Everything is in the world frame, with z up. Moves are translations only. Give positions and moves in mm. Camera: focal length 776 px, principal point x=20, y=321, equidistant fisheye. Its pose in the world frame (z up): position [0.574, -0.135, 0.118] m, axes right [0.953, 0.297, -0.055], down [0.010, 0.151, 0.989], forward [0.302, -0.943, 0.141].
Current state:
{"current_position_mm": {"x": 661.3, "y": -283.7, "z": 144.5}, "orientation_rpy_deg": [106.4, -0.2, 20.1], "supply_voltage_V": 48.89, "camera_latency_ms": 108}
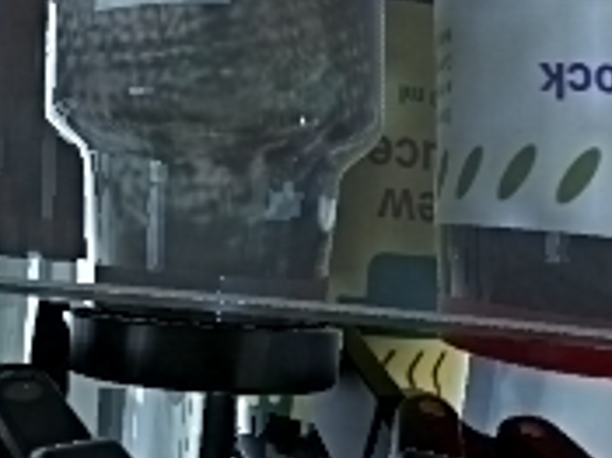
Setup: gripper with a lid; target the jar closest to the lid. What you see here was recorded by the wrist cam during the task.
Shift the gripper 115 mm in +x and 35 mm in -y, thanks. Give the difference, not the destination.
{"x": 115.0, "y": -35.0, "z": 0.0}

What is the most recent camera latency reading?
108 ms
